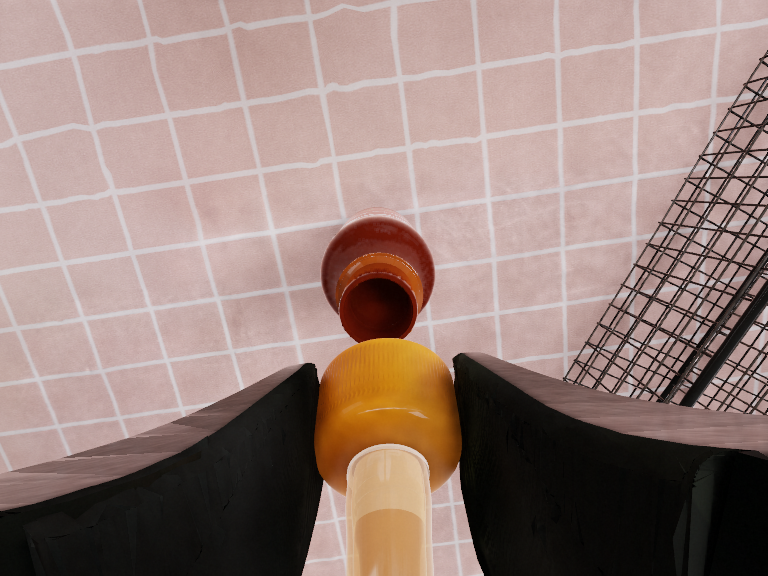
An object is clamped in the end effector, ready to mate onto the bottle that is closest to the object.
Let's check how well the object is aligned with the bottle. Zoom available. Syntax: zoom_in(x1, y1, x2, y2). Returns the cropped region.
zoom_in(160, 130, 600, 570)
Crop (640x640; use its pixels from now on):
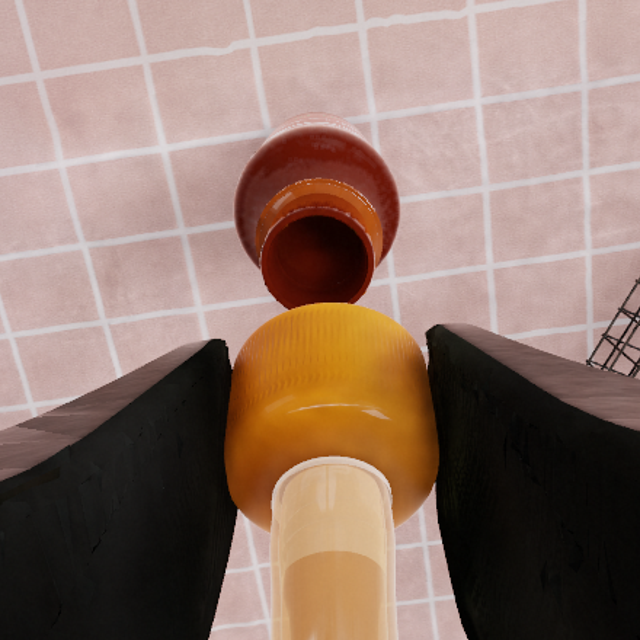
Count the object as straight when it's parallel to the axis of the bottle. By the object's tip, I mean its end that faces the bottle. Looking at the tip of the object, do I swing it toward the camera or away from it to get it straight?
Away
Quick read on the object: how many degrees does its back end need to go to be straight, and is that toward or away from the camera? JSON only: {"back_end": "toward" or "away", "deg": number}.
{"back_end": "toward", "deg": 13}
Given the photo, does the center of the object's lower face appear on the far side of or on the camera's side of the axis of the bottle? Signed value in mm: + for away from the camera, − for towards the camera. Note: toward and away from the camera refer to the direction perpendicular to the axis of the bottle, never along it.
10.5
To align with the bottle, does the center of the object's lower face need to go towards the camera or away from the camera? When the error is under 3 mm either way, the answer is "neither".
towards
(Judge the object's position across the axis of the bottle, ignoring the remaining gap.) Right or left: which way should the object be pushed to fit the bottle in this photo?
It should be pushed to the left.
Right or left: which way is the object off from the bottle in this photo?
It's off to the right.
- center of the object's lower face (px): (329, 380)
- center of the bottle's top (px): (317, 264)
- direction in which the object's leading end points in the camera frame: [-0.03, -0.46, 0.89]
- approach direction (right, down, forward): [-0.02, -0.25, 0.97]
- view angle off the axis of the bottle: 18 degrees
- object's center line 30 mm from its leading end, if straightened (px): (335, 515)
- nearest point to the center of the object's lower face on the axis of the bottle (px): (318, 321)
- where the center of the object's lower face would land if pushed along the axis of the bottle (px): (326, 309)
